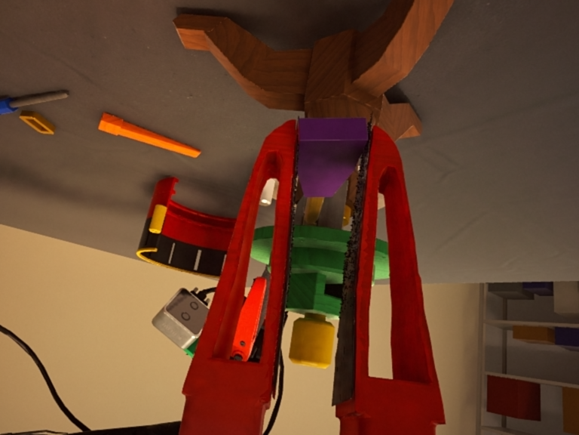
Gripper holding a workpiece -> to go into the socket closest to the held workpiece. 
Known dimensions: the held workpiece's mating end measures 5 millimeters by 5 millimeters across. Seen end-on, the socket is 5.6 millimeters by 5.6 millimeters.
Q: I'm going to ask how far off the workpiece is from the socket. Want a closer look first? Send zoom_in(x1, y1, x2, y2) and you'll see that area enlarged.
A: zoom_in(270, 150, 370, 250)
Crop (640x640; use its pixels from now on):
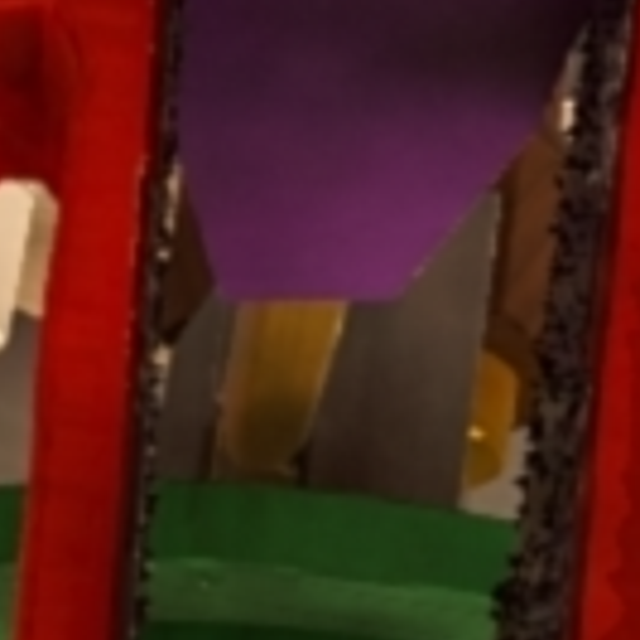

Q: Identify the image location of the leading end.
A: [259, 435]

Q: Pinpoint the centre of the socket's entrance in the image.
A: [256, 449]

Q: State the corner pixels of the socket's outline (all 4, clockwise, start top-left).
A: [217, 400], [308, 412], [295, 499], [204, 487]

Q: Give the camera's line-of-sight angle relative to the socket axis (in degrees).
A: 18

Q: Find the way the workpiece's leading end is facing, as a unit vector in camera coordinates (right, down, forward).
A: [-0.02, 0.28, 0.96]

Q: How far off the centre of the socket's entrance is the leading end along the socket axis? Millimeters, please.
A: 3.6 mm

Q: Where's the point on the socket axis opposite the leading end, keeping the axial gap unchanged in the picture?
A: [255, 432]

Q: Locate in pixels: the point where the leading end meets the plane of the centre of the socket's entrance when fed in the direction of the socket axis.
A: [260, 453]

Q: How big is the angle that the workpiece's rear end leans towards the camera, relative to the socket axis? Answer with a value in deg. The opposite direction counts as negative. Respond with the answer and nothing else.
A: 2

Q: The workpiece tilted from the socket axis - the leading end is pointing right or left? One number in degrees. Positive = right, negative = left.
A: -5

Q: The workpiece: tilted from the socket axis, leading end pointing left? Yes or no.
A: yes

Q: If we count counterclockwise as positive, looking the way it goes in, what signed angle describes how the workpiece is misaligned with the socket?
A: 10°
